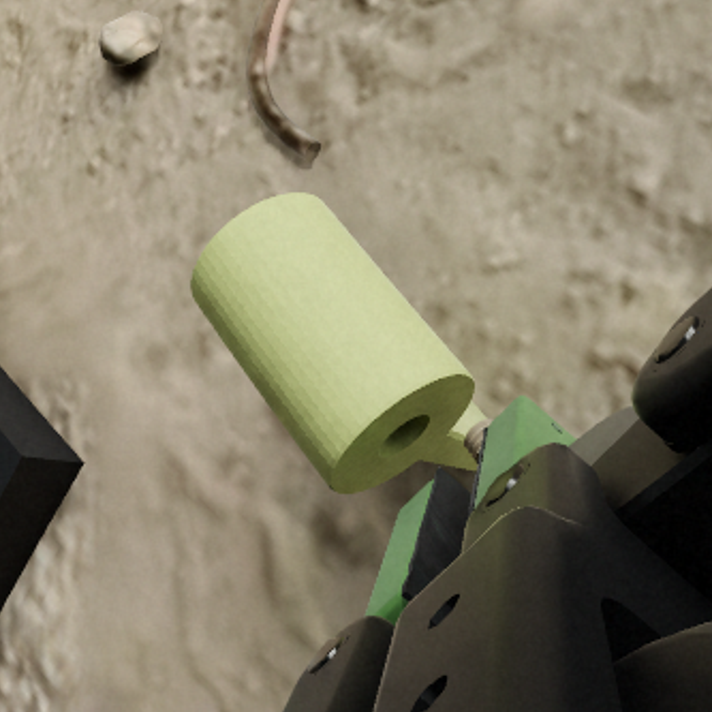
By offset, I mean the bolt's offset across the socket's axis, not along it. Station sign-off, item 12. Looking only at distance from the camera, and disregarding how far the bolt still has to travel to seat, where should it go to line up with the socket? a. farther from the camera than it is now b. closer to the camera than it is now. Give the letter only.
b
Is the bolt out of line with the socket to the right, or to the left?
right
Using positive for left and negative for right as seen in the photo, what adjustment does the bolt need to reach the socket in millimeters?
+8 mm
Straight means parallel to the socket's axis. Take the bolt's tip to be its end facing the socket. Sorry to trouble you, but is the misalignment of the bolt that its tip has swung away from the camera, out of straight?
Yes
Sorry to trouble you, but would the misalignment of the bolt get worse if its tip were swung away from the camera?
Yes
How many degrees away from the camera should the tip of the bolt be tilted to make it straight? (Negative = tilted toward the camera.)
-11°
